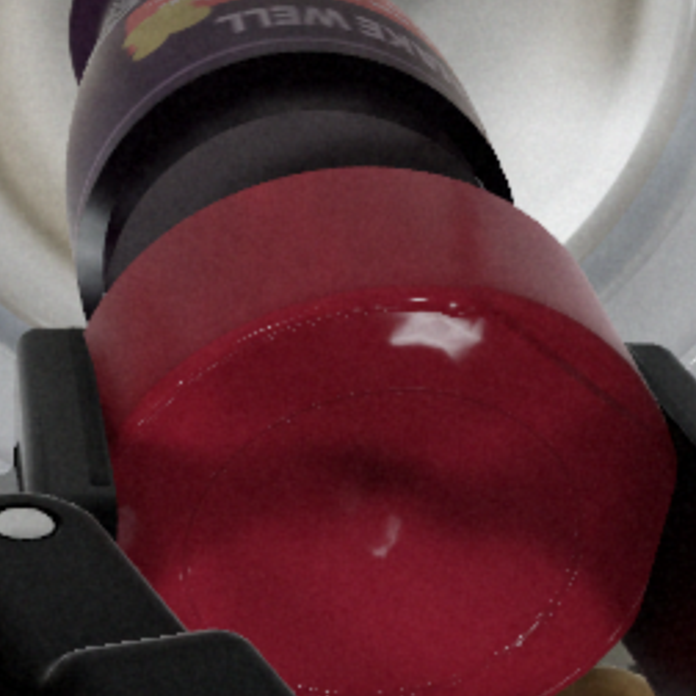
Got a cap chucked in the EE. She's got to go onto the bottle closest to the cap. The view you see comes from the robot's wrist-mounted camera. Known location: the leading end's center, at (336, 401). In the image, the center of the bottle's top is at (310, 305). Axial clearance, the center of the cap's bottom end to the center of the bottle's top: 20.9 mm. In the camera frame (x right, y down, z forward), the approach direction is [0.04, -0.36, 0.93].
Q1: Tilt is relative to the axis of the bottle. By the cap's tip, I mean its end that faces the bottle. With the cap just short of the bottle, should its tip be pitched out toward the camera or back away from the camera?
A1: Back away from the camera
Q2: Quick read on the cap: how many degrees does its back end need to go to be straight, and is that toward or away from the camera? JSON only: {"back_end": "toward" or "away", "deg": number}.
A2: {"back_end": "toward", "deg": 9}
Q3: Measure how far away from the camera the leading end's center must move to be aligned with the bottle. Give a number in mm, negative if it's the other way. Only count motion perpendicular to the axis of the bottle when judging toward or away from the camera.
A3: -0.2
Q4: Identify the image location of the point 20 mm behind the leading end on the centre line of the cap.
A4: (379, 544)
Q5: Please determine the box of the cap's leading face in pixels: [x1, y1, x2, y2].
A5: [66, 164, 608, 606]
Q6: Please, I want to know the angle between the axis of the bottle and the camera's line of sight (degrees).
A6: 25 degrees
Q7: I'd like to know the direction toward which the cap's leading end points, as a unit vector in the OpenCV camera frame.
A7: [-0.01, -0.50, 0.87]
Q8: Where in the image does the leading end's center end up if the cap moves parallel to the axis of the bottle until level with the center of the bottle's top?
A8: (307, 308)
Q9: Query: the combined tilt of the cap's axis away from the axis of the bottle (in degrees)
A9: 9 degrees
